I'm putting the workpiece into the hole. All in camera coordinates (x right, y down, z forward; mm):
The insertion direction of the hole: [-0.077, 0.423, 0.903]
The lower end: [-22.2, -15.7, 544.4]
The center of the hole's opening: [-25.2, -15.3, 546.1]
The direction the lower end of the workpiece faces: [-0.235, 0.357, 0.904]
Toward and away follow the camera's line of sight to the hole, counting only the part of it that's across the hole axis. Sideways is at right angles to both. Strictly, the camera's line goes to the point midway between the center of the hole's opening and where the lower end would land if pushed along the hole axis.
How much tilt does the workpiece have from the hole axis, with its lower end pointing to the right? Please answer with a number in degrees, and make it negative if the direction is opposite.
-9
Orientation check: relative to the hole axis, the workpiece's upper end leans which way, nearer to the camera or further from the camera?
nearer
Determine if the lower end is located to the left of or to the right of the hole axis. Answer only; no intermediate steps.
right
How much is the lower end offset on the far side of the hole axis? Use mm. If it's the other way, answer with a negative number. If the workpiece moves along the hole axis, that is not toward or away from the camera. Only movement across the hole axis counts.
0
